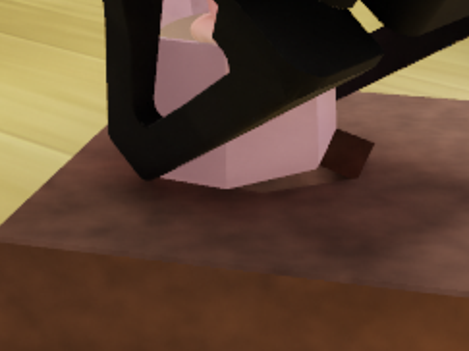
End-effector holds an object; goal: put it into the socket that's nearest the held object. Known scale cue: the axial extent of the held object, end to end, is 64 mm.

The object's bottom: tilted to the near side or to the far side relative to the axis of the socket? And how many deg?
Far side, 4 degrees

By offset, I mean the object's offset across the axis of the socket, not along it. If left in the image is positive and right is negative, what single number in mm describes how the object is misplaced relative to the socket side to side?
+6.9 mm

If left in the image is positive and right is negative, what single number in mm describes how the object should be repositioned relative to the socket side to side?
-6.9 mm

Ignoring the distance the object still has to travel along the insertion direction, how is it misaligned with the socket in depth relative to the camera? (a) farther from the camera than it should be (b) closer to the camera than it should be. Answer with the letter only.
b
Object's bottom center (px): (229, 144)
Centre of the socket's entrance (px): (260, 149)
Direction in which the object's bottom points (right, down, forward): [0.06, 0.92, 0.39]
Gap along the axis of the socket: 2.5 mm
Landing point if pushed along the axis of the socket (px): (229, 155)
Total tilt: 5 degrees
